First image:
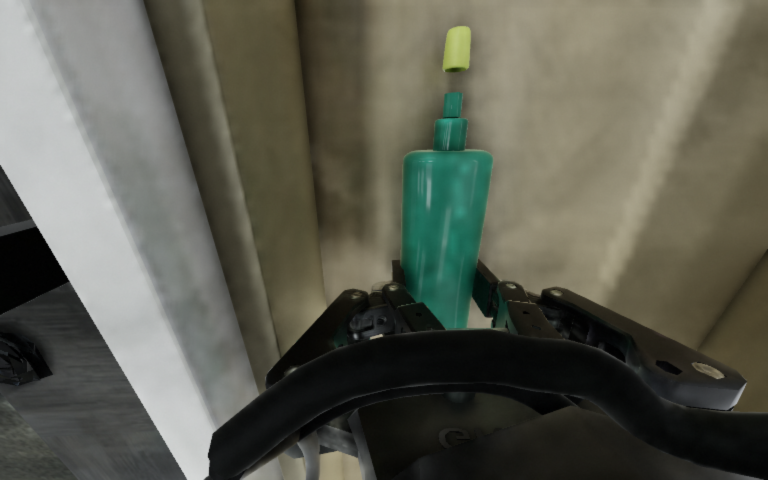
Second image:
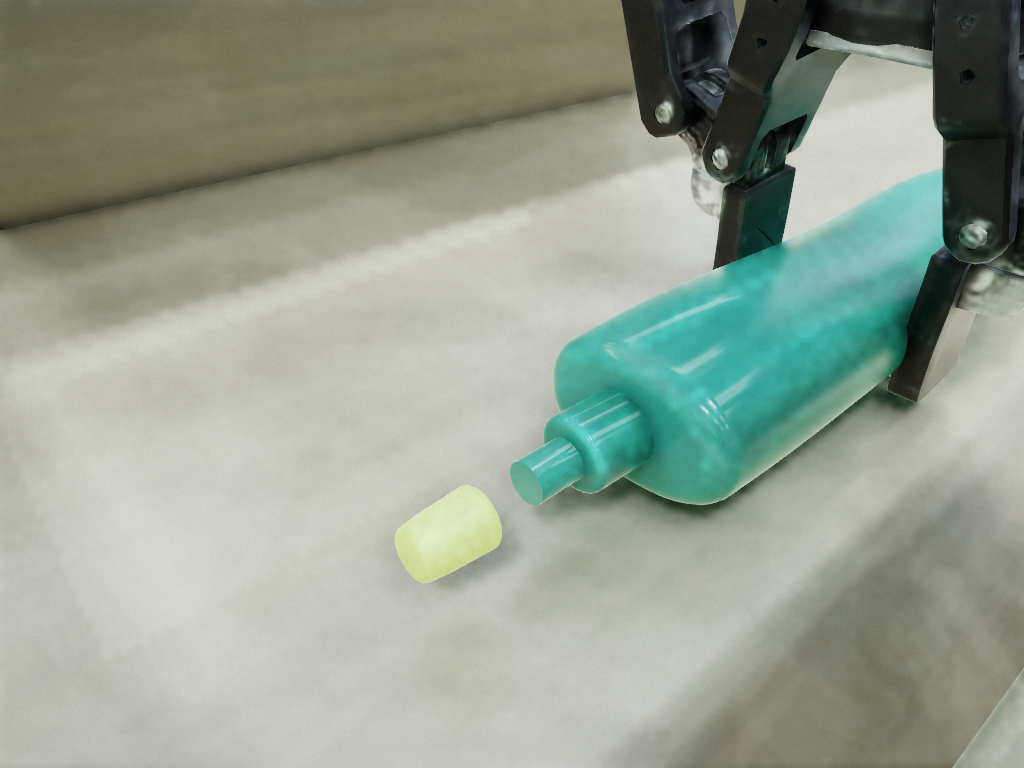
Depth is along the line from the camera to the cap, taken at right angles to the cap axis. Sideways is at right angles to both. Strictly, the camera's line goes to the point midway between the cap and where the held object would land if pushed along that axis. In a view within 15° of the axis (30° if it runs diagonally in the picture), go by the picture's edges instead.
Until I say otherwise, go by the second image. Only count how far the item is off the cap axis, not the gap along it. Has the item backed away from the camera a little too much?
No

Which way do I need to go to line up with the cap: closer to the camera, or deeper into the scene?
Deeper into the scene.

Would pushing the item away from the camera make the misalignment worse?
No

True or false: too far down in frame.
False

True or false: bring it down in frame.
True

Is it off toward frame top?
Yes
